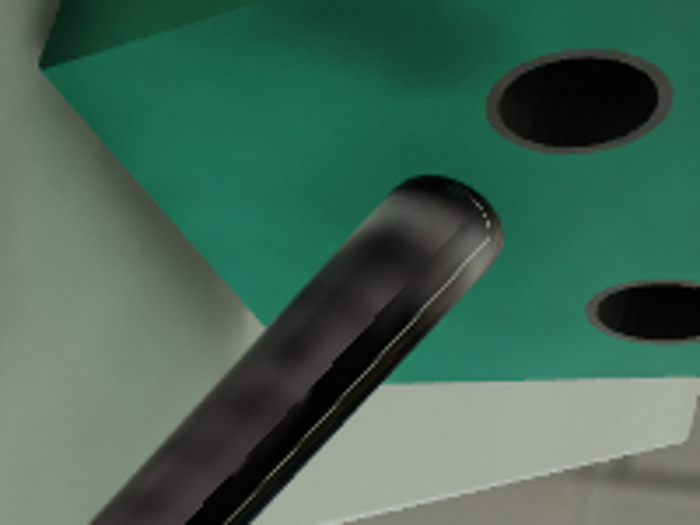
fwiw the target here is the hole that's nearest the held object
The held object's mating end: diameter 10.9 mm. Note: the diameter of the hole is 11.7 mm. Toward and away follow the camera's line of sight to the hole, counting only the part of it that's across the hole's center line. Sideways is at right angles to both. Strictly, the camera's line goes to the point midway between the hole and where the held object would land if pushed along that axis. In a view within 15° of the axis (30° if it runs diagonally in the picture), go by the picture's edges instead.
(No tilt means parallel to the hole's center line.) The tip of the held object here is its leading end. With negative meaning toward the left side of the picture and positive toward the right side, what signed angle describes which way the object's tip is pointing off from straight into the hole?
+24°
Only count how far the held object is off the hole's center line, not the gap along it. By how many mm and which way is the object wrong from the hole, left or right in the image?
6.4 mm left
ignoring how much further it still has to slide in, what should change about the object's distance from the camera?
make it closer
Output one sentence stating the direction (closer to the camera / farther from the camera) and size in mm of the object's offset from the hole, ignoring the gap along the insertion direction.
The object is 0.7 mm farther from the camera.
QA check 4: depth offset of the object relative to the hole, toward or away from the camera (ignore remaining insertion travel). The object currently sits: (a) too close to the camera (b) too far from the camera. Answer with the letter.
b
